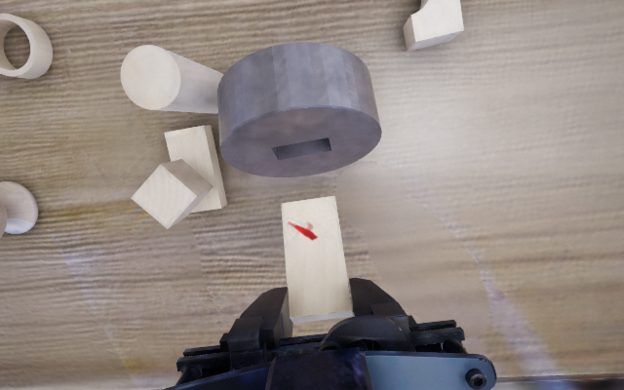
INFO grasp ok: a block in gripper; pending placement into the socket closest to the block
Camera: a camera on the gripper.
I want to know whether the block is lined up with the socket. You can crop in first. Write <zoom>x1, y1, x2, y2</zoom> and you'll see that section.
<zoom>160, 50, 420, 310</zoom>
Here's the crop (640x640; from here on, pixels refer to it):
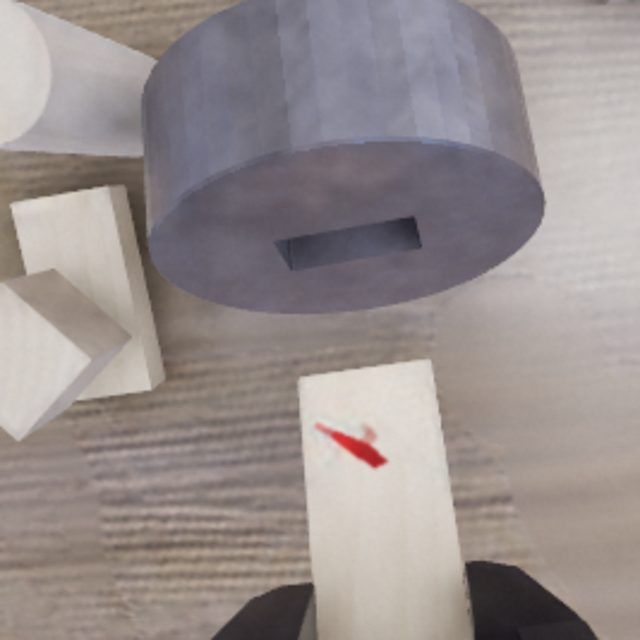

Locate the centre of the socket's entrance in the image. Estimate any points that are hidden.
(350, 245)

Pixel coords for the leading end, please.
(366, 382)

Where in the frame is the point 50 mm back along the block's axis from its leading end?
(393, 604)

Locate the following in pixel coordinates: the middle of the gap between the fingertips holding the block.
(393, 627)

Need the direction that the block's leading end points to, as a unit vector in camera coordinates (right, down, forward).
[-0.11, -0.87, 0.49]

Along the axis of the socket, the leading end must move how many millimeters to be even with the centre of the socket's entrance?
32.5 mm

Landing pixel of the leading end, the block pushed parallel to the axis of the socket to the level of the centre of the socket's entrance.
(349, 250)

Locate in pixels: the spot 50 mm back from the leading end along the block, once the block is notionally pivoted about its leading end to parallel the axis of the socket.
(395, 611)

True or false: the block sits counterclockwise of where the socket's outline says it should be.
False.

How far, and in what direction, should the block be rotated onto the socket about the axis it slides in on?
5.5 degrees counterclockwise

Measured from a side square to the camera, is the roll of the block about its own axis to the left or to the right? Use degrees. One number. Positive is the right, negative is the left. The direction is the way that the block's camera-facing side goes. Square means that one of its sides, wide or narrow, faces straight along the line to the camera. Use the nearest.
-1.6

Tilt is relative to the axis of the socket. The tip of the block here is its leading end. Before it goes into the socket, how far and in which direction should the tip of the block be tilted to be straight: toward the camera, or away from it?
12.1° toward the camera

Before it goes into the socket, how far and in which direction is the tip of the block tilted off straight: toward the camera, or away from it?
12.1° away from the camera

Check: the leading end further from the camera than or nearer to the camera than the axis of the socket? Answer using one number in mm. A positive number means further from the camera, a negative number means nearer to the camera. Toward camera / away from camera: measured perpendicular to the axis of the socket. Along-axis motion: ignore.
3.2

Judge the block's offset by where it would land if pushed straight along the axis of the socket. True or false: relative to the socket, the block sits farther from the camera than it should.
True
